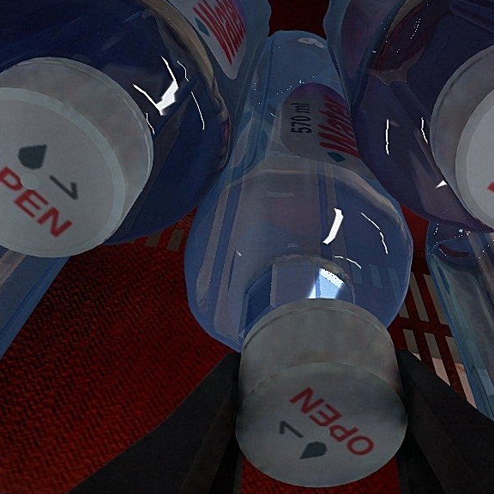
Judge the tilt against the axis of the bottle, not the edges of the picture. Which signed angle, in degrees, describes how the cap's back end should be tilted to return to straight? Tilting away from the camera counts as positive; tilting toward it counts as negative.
+2°
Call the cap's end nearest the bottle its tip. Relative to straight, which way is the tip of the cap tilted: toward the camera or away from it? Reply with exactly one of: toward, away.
away
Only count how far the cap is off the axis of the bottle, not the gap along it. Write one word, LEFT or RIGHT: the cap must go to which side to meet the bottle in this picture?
LEFT
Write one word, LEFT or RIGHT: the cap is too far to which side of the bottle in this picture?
RIGHT
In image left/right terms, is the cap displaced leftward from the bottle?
No
